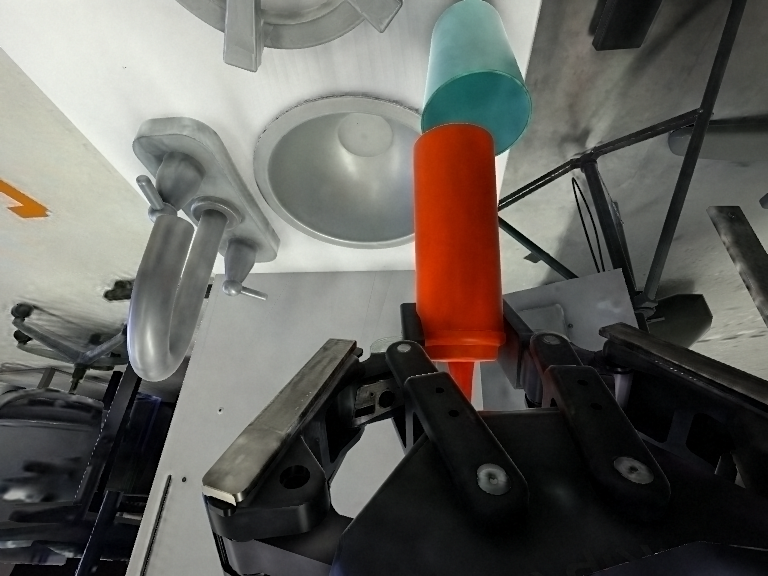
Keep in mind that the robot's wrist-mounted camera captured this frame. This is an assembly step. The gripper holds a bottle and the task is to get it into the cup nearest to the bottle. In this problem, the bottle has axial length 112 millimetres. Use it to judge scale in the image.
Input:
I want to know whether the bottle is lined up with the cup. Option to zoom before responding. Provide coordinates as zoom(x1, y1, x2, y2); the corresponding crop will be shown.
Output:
zoom(270, 0, 720, 450)
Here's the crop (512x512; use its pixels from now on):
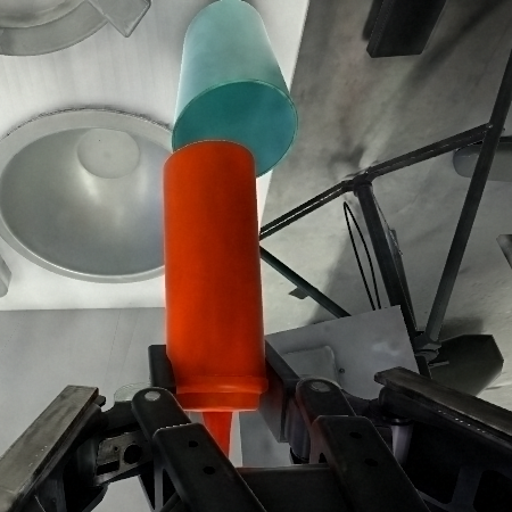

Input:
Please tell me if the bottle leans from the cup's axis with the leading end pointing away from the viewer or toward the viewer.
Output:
Toward

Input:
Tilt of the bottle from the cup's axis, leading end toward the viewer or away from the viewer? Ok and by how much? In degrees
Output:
16.7° toward

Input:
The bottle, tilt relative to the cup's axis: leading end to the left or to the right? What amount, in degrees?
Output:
1.8° right

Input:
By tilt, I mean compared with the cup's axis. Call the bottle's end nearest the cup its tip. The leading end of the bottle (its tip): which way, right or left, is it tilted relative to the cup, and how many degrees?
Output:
Right, 1.8°

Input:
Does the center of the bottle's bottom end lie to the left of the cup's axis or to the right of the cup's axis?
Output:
Left

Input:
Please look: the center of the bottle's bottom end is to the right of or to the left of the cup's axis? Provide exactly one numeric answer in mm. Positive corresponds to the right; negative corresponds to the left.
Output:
-10.4
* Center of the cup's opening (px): (233, 138)
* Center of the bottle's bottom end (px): (207, 166)
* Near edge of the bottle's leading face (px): (203, 139)
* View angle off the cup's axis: 39.1°
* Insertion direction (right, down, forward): [0.04, -0.88, 0.48]
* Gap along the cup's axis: 13.3 mm
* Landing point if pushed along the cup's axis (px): (206, 143)
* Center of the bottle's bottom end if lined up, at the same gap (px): (235, 162)
